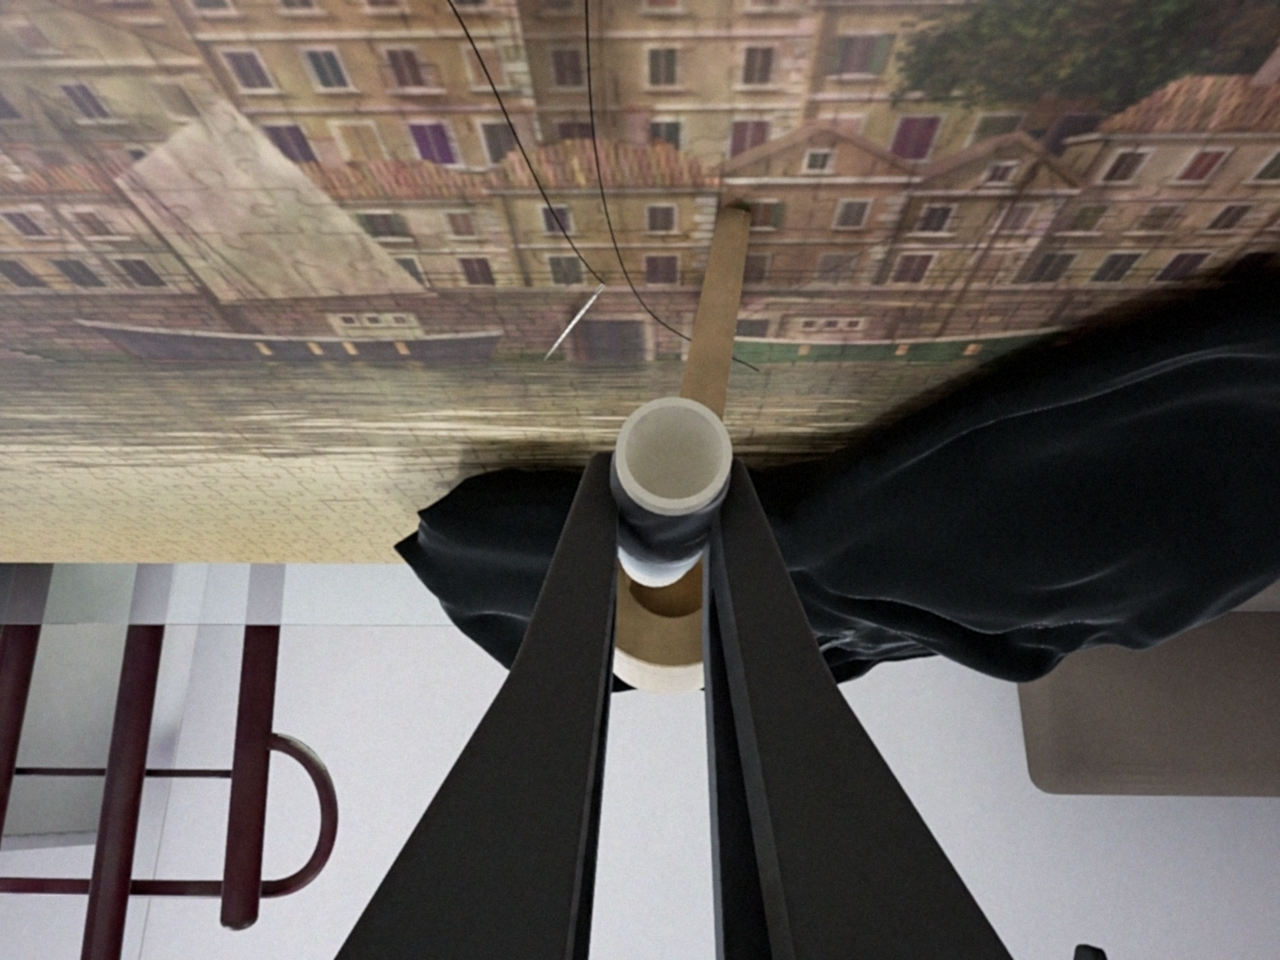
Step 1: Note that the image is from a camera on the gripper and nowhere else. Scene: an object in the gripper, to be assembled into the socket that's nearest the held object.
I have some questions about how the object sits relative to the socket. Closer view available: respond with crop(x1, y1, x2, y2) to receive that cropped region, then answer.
crop(500, 390, 840, 730)
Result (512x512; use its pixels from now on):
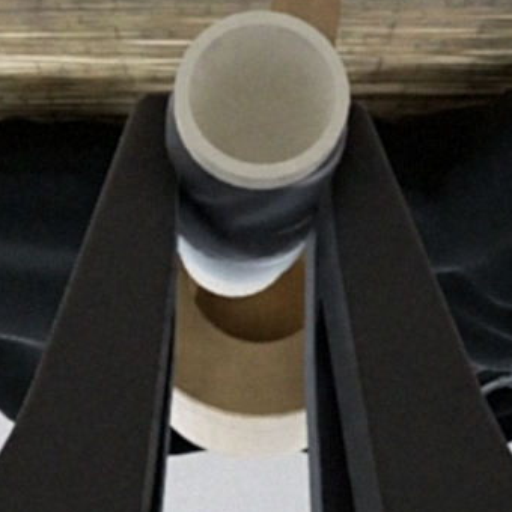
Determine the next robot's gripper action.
Swing the object's tail end 4.6° up in the image, pivoting on its leading end. Shift the object 2.7 mm right and 1.1 mm down in the image. Then push it straight in.
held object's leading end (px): (235, 240)
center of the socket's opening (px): (259, 272)
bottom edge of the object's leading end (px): (235, 295)
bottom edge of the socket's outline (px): (260, 343)
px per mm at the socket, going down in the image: 8.9
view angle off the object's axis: 10.9°
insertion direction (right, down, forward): [0.01, 0.34, 0.94]
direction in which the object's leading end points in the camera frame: [-0.02, 0.26, 0.97]
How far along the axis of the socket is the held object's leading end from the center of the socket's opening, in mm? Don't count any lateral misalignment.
Unclear when looking along the axis: probably 4 to 20 mm. A look from the side would help.
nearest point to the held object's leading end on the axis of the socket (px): (261, 250)
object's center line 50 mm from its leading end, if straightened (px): (237, 47)
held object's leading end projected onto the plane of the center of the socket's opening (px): (234, 262)
